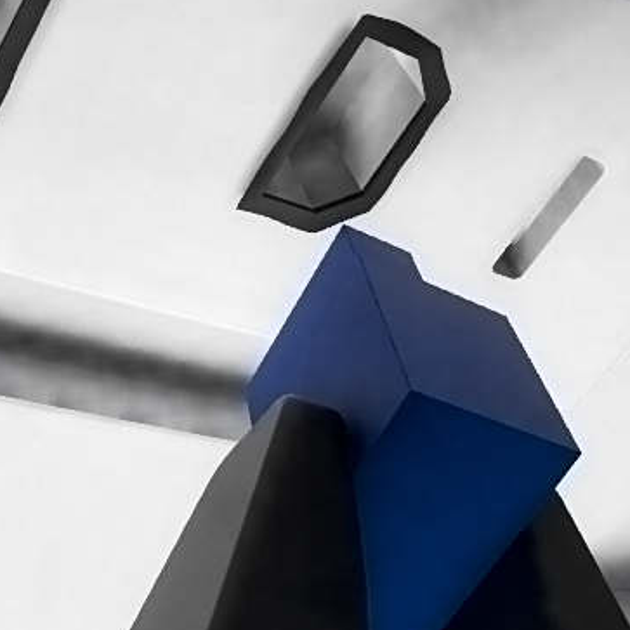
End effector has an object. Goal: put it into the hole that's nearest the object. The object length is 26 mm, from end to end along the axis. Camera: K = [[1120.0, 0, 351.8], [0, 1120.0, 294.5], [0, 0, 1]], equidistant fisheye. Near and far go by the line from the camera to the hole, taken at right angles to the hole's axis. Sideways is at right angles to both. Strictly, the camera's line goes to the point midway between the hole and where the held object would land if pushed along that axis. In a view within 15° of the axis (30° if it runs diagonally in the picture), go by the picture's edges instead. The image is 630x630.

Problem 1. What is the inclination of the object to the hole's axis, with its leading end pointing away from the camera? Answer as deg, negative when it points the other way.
+14

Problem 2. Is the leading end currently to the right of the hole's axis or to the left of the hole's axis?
left

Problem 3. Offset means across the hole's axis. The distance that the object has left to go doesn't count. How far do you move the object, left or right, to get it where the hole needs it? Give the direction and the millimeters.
8.9 mm right

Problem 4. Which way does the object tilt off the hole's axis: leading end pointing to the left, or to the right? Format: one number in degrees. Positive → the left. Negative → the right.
-3
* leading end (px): (337, 327)
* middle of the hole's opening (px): (355, 134)
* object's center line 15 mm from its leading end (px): (373, 443)
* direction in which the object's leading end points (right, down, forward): [-0.18, -0.50, 0.85]
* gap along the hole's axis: 21.0 mm
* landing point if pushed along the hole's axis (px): (267, 174)
